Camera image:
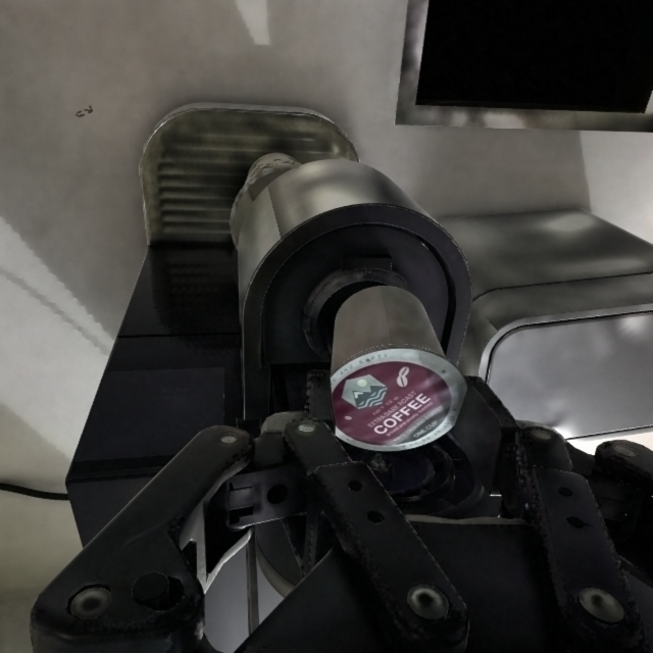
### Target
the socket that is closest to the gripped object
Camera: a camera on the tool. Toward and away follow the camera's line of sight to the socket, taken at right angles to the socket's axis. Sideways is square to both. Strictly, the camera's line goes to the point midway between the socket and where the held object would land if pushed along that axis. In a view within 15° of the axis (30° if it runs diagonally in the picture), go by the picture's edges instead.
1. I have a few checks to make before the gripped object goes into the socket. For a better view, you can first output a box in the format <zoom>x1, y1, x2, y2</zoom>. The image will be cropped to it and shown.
<zoom>150, 100, 550, 500</zoom>
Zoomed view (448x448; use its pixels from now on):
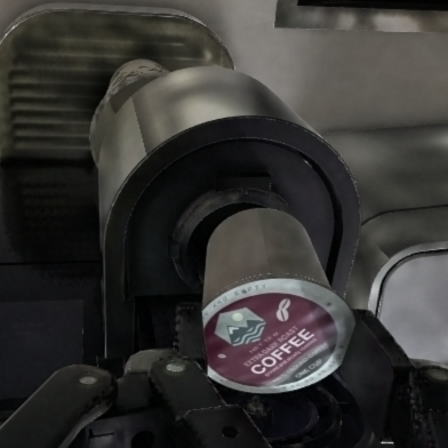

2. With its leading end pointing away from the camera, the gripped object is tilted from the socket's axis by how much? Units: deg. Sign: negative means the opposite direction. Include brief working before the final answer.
Leading end at x=258, y=249
30 mm back along its center line: x=267, y=307
If it were straight, that would be at x=282, y=297
The difference has a component of 3.6 px further from the camera
At about 2.44 px/mm, that's 3.6 / 2.44 = 1.5 mm
Its tail end leans asin(1.5 / 30) = 3° that way, so its leading end points nearer to the camera
=> -3

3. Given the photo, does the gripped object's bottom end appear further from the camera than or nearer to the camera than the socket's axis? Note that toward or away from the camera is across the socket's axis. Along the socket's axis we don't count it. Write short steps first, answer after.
Leading end at x=258, y=249, socket at x=238, y=249
Gap along the axis ≈ 38.4 mm
Pushed straight in, it lands at x=234, y=204
Its miss has a component of 42.7 px nearer to the camera
Scale that way ≈ 1.98 px/mm
Offset = 42.7 / 1.98 = 21.6 mm
=> nearer
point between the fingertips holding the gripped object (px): x=269, y=330
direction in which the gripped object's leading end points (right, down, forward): [-0.01, -0.62, 0.79]
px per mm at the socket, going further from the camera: 1.9
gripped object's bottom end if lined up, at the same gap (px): x=261, y=299
